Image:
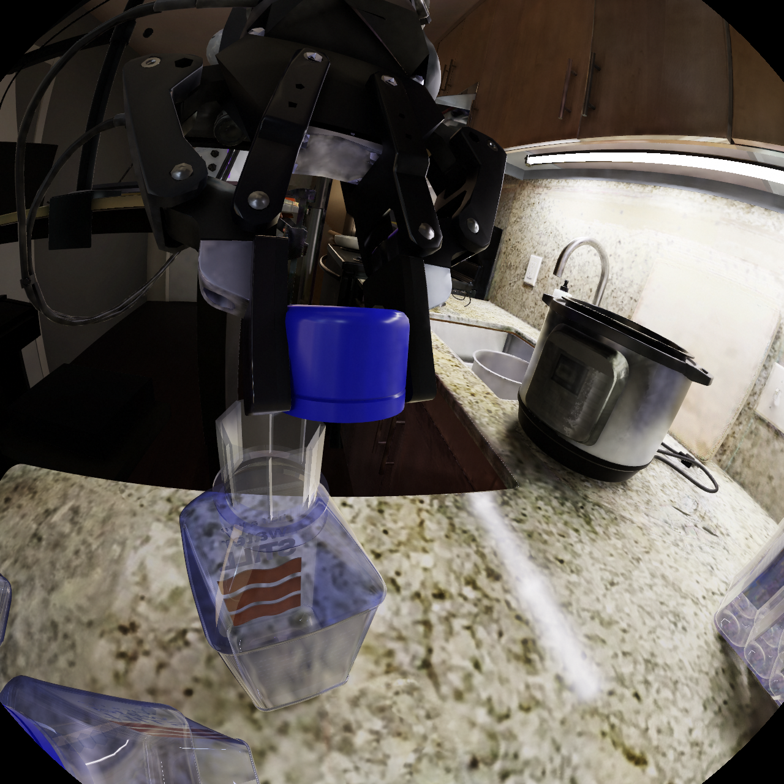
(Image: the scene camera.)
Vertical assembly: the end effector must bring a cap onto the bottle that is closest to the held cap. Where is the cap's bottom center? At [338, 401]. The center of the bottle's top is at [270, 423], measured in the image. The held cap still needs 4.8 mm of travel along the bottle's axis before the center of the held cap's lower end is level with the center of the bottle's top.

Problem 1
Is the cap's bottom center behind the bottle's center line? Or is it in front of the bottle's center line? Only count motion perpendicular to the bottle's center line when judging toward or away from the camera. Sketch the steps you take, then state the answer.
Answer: Bottom at [338, 401], bottle at [270, 423]
Gap along the axis ≈ 4.8 mm
Pushed straight on, it lands at [336, 417]
Its miss has a component of 11.5 px away from the viewer
Scale that way ≈ 2.34 px/mm
Offset = 11.5 / 2.34 = 4.9 mm
=> Behind
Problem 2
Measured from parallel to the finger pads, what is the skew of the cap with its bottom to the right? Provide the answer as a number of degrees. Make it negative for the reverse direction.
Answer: 1
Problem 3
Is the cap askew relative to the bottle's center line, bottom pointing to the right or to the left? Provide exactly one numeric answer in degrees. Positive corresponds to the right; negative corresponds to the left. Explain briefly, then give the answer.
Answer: Bottom at [338, 401]
20 mm back along its center line: [342, 317]
If it were straight, that would be at [351, 321]
The difference has a component of 7.0 px to the left
At about 4.45 px/mm, that's 7.0 / 4.45 = 1.6 mm
Its upper end leans asin(1.6 / 20) = 5° that way, so its bottom points to the right
=> 5
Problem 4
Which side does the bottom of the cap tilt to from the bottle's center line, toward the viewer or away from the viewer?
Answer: Toward
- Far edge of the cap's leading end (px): [336, 386]
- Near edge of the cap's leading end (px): [342, 423]
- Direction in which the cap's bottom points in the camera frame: [-0.07, 0.97, 0.24]
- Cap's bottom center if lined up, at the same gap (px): [270, 405]
